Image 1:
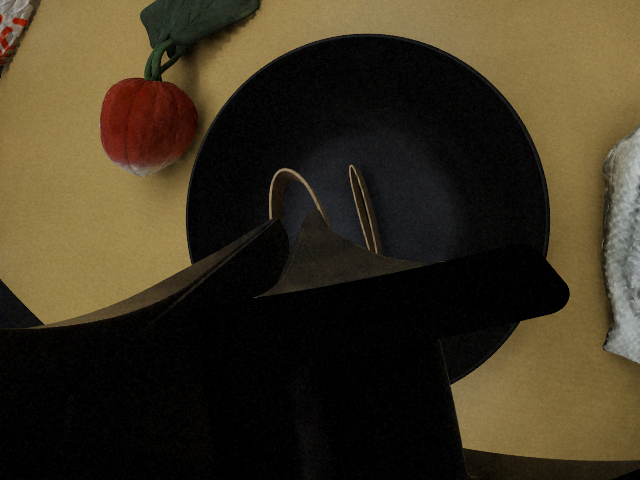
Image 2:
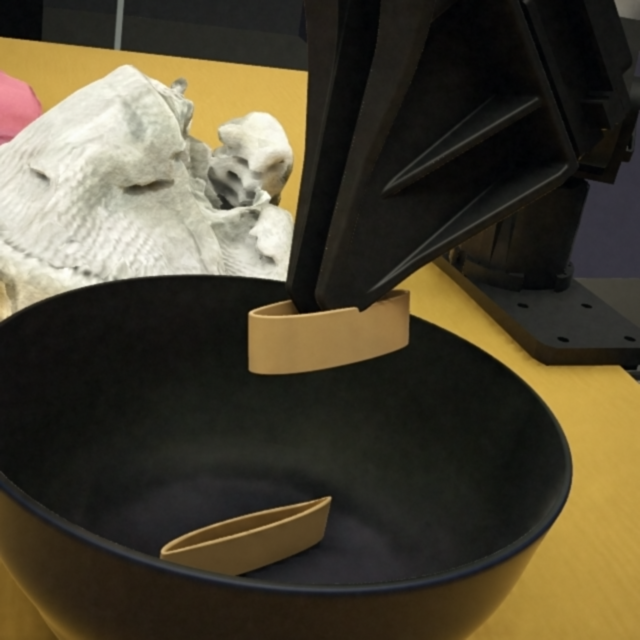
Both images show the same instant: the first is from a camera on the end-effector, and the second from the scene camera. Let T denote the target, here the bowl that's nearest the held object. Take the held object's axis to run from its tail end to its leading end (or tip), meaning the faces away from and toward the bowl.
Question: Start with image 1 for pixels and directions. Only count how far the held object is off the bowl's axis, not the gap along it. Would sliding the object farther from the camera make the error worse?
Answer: Yes

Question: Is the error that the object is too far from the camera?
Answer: Yes

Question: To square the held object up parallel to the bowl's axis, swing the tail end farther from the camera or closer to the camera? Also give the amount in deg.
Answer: Farther, 12 degrees

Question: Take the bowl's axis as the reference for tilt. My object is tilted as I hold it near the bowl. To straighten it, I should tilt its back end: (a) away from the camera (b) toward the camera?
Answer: a

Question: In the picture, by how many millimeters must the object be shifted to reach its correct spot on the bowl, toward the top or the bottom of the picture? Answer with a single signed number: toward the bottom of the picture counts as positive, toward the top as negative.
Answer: -11 mm

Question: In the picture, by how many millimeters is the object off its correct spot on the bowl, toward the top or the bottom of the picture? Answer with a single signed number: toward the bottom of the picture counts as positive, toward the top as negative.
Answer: +11 mm

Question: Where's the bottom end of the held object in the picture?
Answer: [309, 244]

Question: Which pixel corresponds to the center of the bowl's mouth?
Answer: [342, 215]

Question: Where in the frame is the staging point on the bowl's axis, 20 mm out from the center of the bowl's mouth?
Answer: [327, 213]

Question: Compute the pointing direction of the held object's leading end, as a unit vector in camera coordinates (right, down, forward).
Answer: [0.13, 0.02, 0.99]

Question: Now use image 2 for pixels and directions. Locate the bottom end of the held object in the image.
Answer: [330, 357]

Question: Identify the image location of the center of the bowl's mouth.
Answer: [273, 392]

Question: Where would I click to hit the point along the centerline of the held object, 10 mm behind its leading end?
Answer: [330, 322]

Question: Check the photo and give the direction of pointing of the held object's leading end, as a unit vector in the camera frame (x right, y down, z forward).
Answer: [-0.01, 0.97, 0.25]

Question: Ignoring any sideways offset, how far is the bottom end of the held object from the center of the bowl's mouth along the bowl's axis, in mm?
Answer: 15 mm

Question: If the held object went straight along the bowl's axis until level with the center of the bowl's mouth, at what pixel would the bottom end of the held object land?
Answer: [321, 405]

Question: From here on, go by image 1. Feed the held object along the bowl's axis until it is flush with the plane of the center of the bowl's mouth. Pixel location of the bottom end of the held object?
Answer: [322, 242]
